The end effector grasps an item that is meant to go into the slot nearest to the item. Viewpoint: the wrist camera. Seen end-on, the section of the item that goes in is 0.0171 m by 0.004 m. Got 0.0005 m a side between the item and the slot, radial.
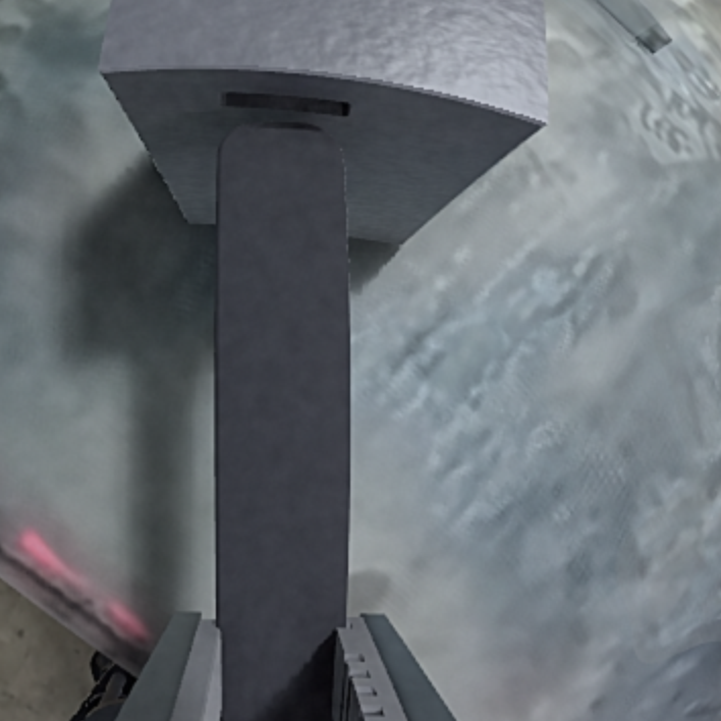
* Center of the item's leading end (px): (280, 127)
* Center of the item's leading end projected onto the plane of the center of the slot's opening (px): (281, 108)
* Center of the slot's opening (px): (284, 102)
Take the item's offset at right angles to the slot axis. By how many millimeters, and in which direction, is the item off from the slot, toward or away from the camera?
2 mm away from the camera
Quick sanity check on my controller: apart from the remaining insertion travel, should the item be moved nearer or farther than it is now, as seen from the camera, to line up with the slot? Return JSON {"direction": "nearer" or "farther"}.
{"direction": "nearer"}
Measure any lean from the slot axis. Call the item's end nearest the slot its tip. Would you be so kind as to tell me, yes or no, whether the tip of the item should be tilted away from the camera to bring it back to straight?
No
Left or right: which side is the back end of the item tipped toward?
Right
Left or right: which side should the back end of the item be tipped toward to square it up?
Left
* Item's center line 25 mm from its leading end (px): (281, 277)
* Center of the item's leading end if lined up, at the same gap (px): (282, 122)
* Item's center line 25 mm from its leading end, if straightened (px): (265, 285)
